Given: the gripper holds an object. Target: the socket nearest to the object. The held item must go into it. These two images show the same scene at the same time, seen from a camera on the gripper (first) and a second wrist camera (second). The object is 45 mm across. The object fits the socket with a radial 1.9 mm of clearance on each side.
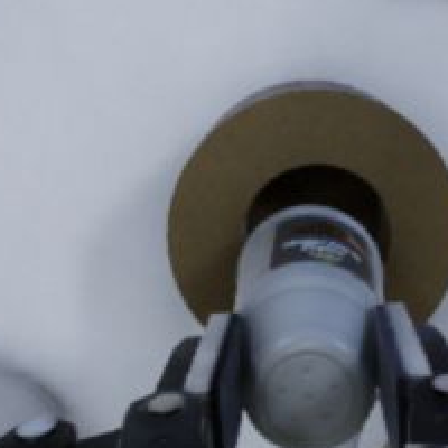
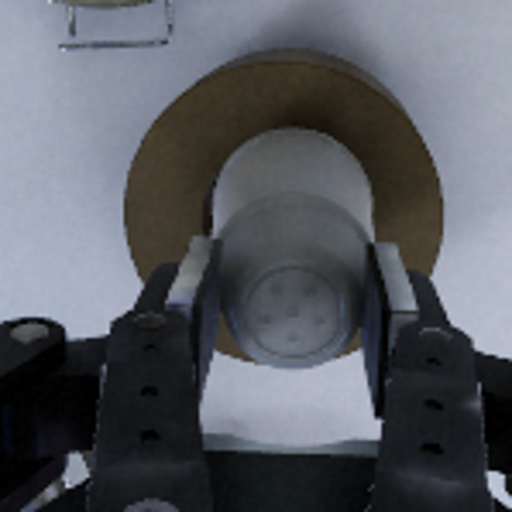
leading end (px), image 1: (310, 273)
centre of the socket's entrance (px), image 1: (317, 237)
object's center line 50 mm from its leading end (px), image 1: (308, 347)
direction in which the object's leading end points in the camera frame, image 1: [-0.02, -0.14, 0.99]
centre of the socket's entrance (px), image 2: (282, 220)
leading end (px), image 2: (292, 203)
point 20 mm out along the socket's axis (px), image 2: (277, 242)
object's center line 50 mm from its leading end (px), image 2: (293, 272)
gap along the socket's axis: 9.5 mm
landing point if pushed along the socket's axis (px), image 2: (293, 193)
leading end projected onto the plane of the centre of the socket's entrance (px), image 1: (308, 262)

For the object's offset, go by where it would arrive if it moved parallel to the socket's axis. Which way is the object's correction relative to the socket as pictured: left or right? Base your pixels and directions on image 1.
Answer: Right

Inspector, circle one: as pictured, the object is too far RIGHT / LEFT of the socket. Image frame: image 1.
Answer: Left

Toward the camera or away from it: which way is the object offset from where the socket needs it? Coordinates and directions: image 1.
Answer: Away

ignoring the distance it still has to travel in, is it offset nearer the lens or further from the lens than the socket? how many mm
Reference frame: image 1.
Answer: further from the lens, 8.2 mm

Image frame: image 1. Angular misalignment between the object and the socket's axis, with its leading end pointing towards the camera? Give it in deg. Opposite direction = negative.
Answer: -2

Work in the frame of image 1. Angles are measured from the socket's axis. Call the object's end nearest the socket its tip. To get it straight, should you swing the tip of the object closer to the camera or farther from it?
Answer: closer

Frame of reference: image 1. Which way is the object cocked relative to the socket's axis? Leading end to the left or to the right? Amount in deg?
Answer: right, 3 degrees

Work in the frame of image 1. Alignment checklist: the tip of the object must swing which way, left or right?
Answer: left

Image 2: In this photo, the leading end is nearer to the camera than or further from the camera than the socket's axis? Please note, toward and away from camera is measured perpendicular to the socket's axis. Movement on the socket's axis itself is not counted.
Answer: nearer

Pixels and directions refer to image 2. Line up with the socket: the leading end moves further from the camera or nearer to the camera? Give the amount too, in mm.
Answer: further, 8.8 mm
